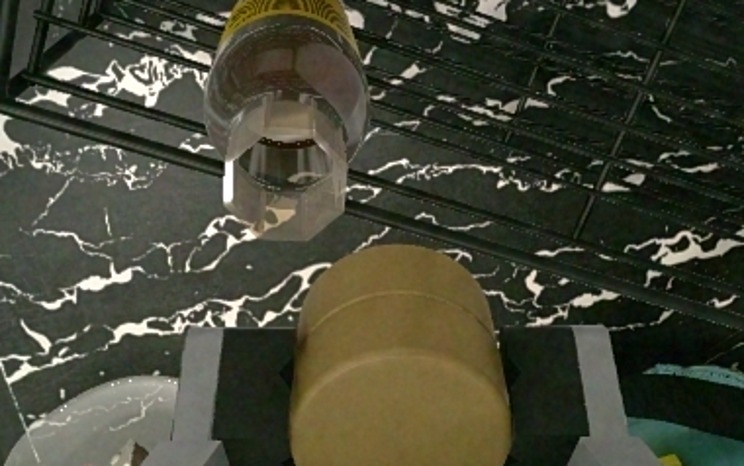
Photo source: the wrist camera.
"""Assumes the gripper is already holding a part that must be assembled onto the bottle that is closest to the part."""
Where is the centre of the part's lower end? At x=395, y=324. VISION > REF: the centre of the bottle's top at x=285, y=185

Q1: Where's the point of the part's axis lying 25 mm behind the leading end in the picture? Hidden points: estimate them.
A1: x=401, y=436
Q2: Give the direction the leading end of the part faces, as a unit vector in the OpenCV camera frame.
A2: [-0.04, -0.46, 0.89]
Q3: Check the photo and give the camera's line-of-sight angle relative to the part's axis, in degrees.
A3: 35 deg
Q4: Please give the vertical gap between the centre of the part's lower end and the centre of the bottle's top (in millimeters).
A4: 36 mm
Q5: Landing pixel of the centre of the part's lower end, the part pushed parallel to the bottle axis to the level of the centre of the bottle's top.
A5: x=375, y=230
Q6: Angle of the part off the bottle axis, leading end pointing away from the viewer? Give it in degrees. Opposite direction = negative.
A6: -5
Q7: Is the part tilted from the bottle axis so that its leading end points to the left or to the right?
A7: Right
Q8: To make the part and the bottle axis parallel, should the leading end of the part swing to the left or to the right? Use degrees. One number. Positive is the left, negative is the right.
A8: 4
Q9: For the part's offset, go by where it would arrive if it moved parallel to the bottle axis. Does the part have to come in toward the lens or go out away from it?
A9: in
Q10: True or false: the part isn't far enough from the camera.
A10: False
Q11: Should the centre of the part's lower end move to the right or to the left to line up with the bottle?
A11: Left
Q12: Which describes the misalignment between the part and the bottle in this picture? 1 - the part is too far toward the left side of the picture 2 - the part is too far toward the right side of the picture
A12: 2
